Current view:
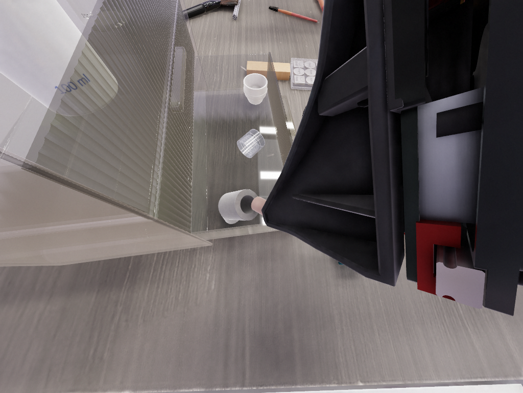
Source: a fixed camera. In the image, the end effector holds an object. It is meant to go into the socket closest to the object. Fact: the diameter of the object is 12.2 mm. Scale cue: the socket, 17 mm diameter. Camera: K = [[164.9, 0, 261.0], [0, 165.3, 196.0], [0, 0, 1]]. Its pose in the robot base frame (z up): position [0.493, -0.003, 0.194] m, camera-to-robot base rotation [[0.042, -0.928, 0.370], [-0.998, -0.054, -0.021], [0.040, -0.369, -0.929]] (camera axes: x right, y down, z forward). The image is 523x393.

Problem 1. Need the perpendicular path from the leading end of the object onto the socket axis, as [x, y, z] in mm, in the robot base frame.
[-0.1, -0.6, -0.6]
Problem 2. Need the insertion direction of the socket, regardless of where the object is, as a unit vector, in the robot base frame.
[0.17, 0.63, -0.76]
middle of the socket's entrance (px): [248, 204]
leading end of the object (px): [256, 203]
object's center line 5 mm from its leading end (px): [260, 205]
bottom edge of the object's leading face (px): [255, 210]
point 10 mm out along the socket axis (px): [255, 204]
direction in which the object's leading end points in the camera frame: [-0.70, -0.33, 0.63]
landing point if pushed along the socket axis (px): [247, 204]
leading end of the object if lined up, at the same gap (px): [257, 203]
